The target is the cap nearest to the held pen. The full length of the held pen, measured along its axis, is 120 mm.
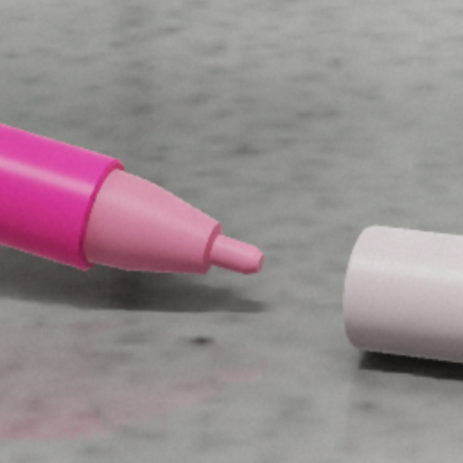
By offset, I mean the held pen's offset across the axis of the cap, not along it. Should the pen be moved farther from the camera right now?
No

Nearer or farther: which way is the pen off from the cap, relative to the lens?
Farther

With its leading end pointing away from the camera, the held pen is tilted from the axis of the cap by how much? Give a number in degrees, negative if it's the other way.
6

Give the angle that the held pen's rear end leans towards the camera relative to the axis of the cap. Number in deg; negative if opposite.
6
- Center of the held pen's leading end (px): [260, 263]
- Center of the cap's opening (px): [364, 287]
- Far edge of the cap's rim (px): [382, 289]
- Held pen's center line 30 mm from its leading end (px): [53, 200]
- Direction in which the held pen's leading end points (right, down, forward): [0.91, 0.30, -0.27]
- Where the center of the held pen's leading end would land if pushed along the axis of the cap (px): [380, 278]
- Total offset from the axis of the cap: 6.2 mm
